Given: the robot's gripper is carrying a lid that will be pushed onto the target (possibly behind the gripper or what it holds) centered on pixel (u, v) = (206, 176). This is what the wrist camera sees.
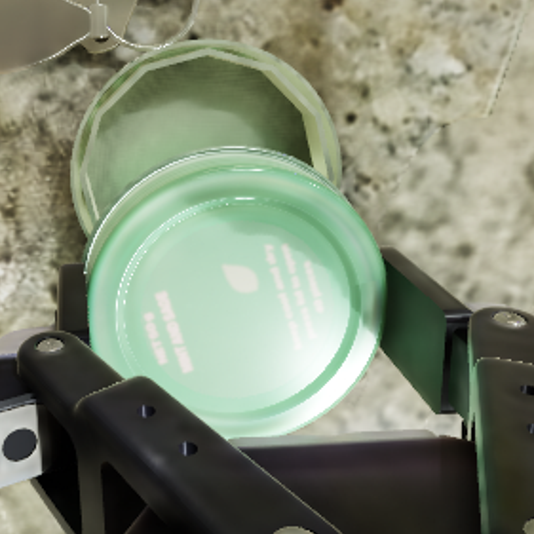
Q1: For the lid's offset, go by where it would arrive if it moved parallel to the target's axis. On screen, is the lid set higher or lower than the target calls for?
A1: lower
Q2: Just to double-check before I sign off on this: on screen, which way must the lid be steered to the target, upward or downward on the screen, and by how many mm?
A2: Upward, 27.1 mm
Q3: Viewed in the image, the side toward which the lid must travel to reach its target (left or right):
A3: Left
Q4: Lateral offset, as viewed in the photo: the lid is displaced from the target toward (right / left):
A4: Right
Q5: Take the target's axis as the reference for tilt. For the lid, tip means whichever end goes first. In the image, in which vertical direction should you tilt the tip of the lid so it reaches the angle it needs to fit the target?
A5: Down
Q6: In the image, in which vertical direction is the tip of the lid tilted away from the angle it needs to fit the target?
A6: Up
